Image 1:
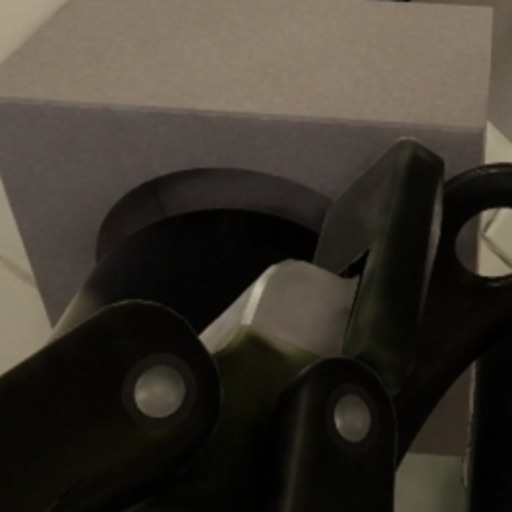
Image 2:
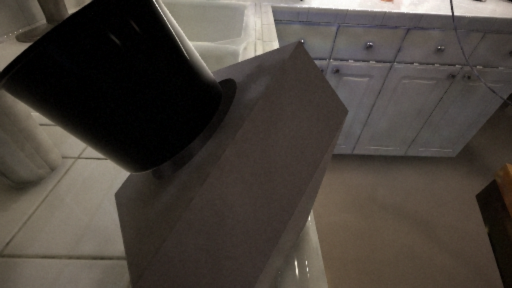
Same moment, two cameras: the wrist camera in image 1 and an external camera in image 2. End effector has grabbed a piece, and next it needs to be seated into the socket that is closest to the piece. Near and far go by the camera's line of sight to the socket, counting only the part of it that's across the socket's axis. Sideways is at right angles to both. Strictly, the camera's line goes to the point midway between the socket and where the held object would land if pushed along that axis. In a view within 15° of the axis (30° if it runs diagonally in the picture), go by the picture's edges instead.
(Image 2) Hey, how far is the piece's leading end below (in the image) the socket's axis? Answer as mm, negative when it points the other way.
6

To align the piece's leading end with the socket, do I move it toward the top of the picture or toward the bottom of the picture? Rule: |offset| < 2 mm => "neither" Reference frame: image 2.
up

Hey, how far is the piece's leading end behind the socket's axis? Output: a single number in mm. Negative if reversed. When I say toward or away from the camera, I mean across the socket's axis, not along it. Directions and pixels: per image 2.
1

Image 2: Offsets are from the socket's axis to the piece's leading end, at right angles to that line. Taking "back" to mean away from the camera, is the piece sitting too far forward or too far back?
too far back

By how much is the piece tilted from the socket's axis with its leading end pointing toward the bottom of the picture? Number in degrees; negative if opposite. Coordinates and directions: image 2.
9

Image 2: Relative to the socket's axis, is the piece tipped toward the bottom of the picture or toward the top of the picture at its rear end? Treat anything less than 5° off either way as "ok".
up

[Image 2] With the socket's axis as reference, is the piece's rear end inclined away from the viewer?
no

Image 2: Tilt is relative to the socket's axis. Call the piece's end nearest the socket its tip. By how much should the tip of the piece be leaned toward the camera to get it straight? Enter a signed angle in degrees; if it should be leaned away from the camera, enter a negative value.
5°

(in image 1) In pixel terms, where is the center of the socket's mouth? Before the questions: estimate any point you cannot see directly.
[247, 283]

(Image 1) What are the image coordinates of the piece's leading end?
[234, 324]

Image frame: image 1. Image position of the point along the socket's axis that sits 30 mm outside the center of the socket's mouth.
[201, 400]

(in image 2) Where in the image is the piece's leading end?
[175, 126]

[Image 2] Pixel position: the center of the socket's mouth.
[191, 125]

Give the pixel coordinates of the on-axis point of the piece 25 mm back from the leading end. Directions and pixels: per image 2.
[142, 93]

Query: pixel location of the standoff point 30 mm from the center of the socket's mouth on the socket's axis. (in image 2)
[147, 91]

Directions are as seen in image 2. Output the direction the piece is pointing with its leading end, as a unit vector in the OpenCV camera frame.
[0.50, 0.65, 0.57]

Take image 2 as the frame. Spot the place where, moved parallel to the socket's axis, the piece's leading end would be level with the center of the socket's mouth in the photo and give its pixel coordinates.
[184, 133]

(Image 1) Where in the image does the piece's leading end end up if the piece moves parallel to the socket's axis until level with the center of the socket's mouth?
[243, 301]

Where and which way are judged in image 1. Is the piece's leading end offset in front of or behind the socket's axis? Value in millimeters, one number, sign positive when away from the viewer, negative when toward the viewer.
6

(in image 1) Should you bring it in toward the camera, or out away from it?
In toward the camera
